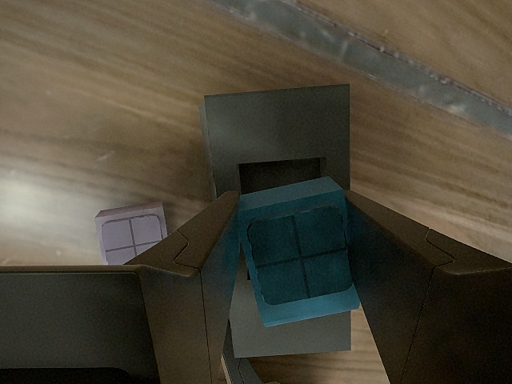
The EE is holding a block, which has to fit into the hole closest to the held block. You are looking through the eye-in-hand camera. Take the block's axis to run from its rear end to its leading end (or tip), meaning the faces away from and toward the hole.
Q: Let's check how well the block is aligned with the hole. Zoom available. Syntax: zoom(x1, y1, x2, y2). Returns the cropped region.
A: zoom(180, 90, 410, 320)
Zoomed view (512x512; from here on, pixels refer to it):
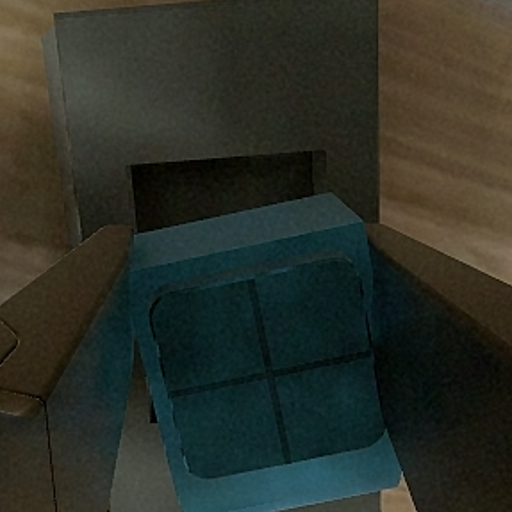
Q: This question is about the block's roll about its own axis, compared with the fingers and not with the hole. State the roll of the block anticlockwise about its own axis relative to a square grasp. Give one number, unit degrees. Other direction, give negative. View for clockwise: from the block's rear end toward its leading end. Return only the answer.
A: 12
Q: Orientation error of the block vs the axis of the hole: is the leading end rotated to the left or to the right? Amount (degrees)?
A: Left, 1°
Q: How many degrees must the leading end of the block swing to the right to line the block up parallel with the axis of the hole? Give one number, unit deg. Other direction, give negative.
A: 1
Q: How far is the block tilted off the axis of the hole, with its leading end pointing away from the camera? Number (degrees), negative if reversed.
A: 2
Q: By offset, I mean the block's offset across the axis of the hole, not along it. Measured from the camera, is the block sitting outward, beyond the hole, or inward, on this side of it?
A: Outward
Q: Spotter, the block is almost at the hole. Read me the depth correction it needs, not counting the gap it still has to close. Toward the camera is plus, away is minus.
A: +3.0 mm
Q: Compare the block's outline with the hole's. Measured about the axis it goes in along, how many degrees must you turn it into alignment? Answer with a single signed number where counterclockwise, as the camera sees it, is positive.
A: -8 degrees
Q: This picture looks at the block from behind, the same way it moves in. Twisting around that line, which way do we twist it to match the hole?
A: Clockwise.
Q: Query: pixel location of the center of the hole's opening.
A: (233, 293)
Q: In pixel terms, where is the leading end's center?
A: (258, 356)
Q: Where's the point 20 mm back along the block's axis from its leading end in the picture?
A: (277, 416)
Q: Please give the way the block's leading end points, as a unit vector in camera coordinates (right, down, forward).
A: [-0.01, -0.24, 0.97]
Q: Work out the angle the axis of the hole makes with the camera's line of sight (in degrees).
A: 21°
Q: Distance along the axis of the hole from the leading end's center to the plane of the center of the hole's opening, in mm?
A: 21.5 mm
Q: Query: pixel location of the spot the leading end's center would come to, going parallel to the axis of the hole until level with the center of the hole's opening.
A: (246, 306)
